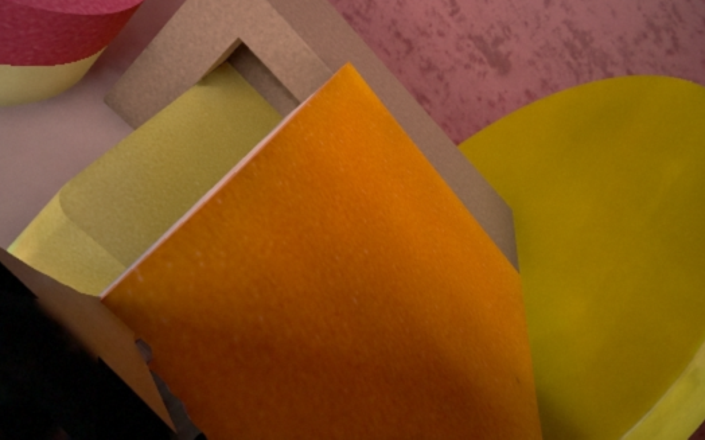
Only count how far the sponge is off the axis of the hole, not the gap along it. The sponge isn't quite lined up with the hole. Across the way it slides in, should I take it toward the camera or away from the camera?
away

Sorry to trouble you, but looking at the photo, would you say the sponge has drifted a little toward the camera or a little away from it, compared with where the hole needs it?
toward

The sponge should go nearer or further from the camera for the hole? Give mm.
Further, 11 mm.

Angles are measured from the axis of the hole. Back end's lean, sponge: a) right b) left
b

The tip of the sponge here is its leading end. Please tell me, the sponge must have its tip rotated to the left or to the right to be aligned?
To the left.

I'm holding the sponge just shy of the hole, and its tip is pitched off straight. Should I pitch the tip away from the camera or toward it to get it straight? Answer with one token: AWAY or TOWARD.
TOWARD

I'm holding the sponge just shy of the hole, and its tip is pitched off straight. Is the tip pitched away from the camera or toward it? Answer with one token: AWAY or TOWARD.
AWAY

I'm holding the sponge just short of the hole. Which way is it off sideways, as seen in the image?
Right.

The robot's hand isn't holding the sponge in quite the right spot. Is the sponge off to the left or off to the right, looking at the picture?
It's off to the right.
